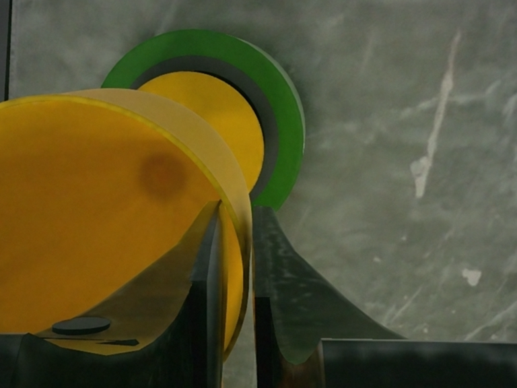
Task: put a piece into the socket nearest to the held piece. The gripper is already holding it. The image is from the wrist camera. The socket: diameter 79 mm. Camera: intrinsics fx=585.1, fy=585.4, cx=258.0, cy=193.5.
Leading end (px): (188, 148)
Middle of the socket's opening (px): (195, 141)
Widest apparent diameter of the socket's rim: 140 px
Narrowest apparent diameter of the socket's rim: 134 px
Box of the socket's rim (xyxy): [127, 70, 264, 209]
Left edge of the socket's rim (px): (127, 140)
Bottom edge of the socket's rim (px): (196, 209)
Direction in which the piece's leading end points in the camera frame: [0.05, -0.25, 0.97]
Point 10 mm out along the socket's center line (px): (191, 143)
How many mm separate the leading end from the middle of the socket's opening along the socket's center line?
Hard to tell when looking along the axis: roughly 8 to 42 mm. A side view would help.
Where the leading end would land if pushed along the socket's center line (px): (202, 139)
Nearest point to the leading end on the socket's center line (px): (180, 150)
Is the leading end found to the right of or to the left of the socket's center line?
Right
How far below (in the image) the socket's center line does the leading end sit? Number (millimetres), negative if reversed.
-1.4
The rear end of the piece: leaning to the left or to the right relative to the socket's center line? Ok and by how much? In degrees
2° right
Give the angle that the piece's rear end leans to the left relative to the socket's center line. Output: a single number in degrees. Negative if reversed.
-2
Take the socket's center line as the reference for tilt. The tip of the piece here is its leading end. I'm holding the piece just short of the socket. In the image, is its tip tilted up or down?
Up
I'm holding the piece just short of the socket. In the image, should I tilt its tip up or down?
Down
